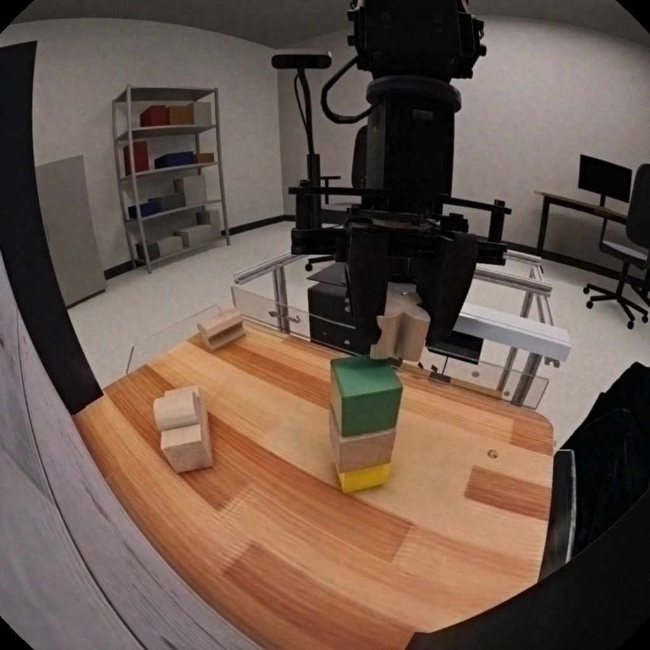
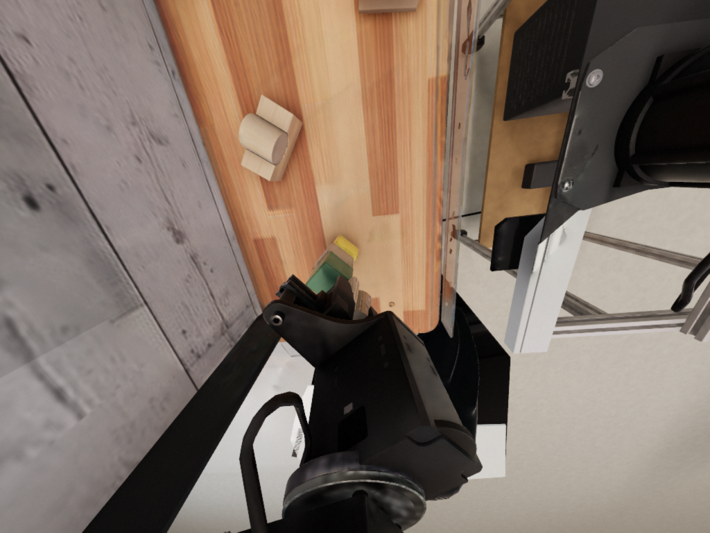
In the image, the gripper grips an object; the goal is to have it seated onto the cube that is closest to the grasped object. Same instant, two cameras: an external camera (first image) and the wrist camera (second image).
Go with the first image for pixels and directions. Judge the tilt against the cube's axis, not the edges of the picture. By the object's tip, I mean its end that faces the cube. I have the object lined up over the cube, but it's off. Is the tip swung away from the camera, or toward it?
Away from the camera.
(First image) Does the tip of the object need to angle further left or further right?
Further right
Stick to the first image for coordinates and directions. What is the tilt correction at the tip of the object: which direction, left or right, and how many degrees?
Right, 4°
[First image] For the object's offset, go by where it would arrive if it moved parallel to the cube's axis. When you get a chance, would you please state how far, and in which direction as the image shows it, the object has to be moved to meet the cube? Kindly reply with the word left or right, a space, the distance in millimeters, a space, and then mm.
left 13 mm
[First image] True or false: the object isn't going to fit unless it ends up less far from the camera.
True
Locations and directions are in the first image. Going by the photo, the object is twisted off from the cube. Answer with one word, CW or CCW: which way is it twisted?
CW
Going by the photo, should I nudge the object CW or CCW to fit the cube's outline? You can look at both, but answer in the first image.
Nudge it 16° CCW.
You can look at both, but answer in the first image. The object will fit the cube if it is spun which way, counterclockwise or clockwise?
counterclockwise
